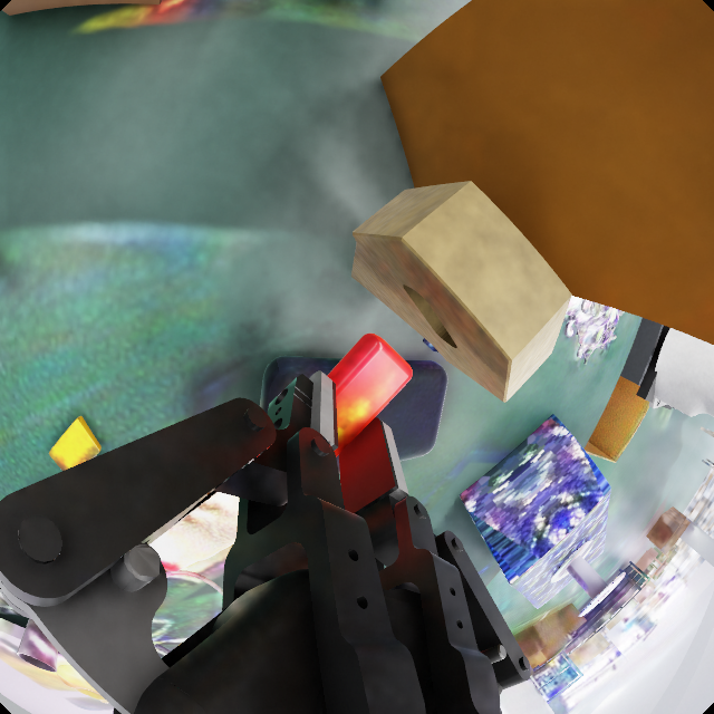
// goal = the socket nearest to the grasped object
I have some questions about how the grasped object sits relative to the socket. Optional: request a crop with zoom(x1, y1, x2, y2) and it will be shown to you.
zoom(280, 280, 470, 470)
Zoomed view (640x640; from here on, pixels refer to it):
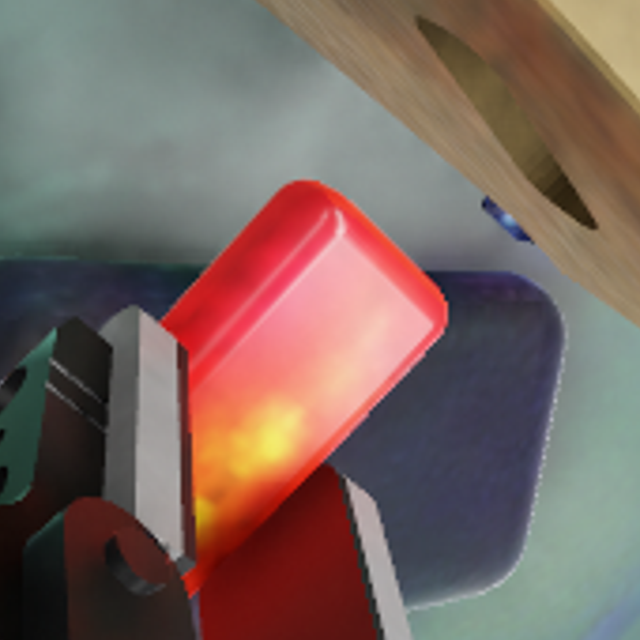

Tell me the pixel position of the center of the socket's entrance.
(508, 125)

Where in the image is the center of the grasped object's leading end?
(387, 237)

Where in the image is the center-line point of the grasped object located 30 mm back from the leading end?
(204, 436)

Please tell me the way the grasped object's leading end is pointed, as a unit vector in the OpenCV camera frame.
[0.67, -0.74, -0.05]

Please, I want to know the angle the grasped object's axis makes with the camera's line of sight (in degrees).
88°

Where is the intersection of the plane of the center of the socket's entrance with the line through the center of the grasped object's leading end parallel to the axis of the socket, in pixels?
(503, 131)

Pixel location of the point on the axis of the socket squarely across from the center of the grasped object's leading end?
(389, 235)

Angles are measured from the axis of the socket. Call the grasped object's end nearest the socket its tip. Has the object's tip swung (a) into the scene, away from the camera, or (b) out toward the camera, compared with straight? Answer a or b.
b

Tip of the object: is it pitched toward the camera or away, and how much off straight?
Toward, 3°

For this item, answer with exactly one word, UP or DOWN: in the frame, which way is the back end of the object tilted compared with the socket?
DOWN

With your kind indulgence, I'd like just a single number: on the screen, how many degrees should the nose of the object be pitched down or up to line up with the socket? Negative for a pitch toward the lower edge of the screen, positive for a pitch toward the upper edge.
-5°

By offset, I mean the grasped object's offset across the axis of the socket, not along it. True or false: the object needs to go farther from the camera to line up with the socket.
False

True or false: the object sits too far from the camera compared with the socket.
True
